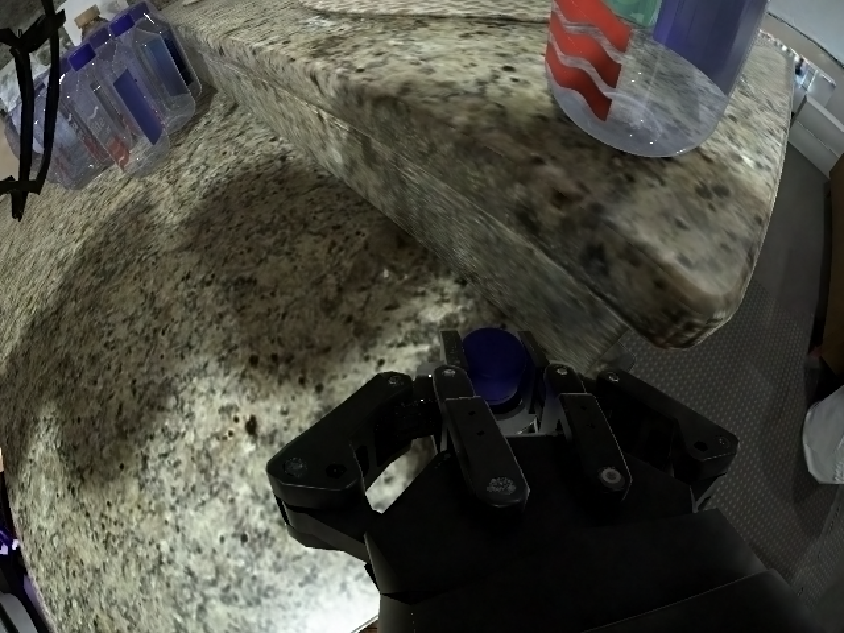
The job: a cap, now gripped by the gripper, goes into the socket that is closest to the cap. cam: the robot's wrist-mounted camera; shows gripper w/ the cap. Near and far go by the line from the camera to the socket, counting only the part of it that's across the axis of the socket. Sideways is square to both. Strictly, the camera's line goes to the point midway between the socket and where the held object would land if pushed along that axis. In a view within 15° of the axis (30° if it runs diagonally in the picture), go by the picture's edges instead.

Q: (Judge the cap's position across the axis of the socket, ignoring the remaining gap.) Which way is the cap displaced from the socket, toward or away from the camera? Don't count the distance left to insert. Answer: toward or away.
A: toward
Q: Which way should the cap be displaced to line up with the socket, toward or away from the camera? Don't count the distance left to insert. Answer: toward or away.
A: away
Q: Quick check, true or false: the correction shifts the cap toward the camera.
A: False
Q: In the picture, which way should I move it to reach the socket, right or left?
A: right
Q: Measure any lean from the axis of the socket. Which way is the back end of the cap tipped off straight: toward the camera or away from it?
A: The back end is tipped away from the camera.
